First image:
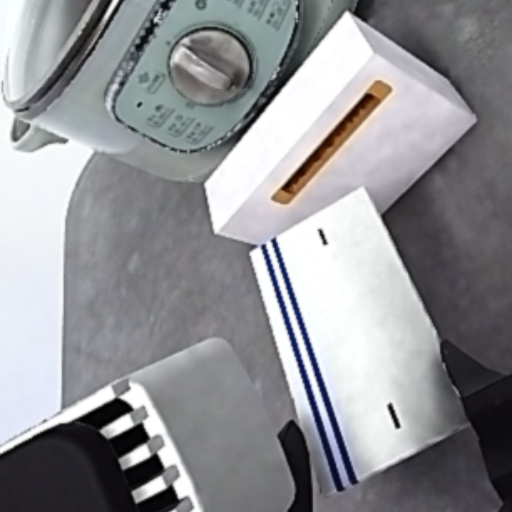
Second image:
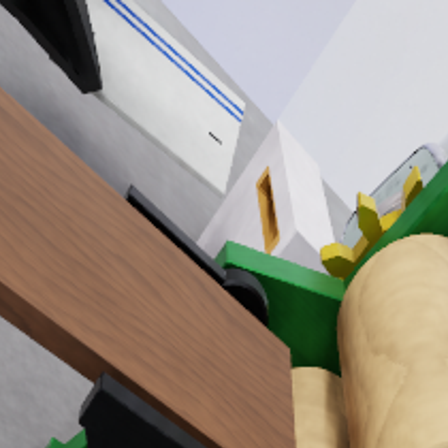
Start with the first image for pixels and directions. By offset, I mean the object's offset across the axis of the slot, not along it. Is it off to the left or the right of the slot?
left

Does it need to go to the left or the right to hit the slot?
right

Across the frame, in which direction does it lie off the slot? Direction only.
left

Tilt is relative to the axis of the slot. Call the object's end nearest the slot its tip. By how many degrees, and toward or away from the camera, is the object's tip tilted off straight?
6 degrees, toward the camera.

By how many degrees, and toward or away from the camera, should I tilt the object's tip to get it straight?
6 degrees, away from the camera.

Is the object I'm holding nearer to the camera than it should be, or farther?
It's farther than it should be.

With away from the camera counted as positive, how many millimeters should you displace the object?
-12.8 mm

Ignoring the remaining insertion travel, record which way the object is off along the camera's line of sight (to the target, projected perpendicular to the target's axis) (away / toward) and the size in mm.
Away, 12.8 mm

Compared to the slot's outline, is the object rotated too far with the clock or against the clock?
with

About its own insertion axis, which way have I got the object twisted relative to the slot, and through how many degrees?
Clockwise, through 21 degrees.
